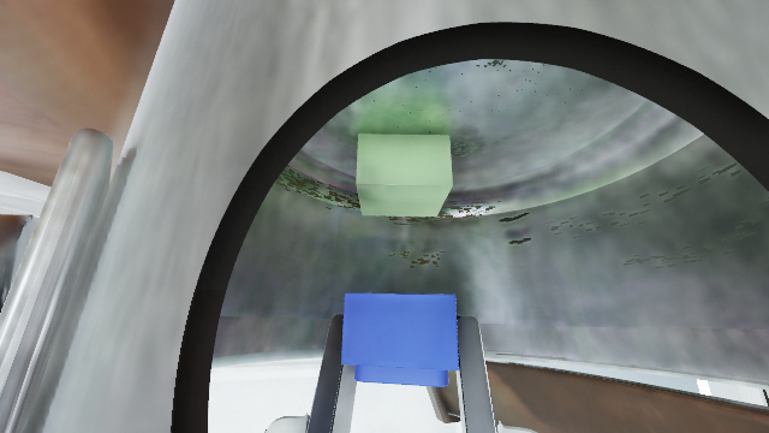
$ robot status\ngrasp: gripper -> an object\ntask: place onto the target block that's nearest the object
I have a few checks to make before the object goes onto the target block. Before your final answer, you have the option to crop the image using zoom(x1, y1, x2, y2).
zoom(310, 140, 580, 410)
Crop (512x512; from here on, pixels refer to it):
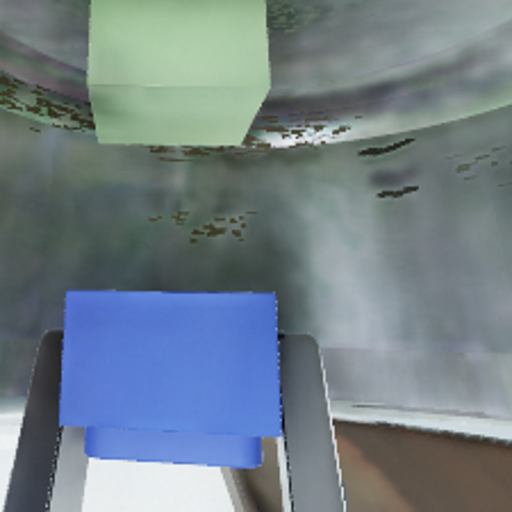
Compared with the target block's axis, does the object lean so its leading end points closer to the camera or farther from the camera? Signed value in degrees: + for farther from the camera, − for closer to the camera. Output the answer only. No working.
-3
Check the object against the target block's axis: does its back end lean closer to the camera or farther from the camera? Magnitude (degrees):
farther, 3 degrees
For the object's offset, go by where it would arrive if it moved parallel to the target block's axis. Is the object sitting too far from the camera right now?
No
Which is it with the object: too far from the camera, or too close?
Too close to the camera, 2 mm.
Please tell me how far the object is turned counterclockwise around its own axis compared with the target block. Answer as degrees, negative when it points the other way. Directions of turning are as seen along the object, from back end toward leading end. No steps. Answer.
+11
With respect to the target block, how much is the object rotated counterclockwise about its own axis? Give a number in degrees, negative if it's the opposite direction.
+11
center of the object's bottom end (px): (179, 295)
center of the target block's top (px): (173, 120)
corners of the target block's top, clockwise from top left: (86, 84), (272, 86), (240, 147), (97, 146)
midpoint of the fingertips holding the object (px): (179, 352)
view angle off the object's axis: 88 degrees
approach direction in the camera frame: [0.01, -0.94, 0.33]
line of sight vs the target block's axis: 68 degrees
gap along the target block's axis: 34 mm
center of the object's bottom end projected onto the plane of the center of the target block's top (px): (177, 116)
